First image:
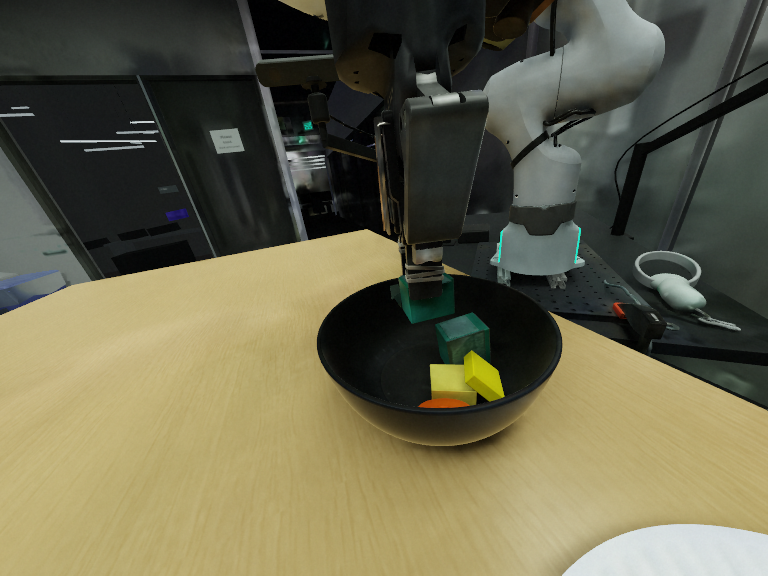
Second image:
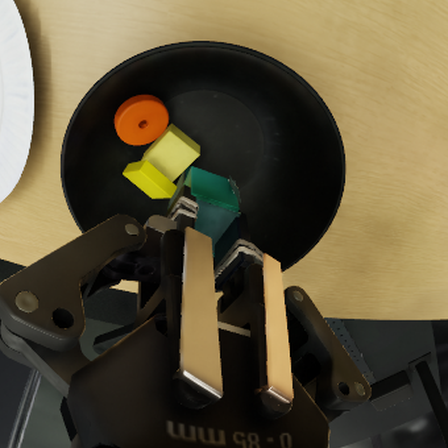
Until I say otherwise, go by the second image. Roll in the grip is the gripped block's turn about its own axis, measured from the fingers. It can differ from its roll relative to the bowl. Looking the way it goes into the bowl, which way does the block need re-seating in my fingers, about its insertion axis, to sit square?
Clockwise
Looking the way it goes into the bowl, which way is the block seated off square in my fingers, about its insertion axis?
Counterclockwise
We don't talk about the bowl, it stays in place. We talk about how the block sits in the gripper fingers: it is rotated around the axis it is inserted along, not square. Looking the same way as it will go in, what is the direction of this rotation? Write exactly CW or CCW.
CCW
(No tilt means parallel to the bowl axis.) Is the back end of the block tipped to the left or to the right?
right
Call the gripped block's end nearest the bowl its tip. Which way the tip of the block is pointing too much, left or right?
It points too much to the left.
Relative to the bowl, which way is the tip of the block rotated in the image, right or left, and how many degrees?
Left, 2 degrees
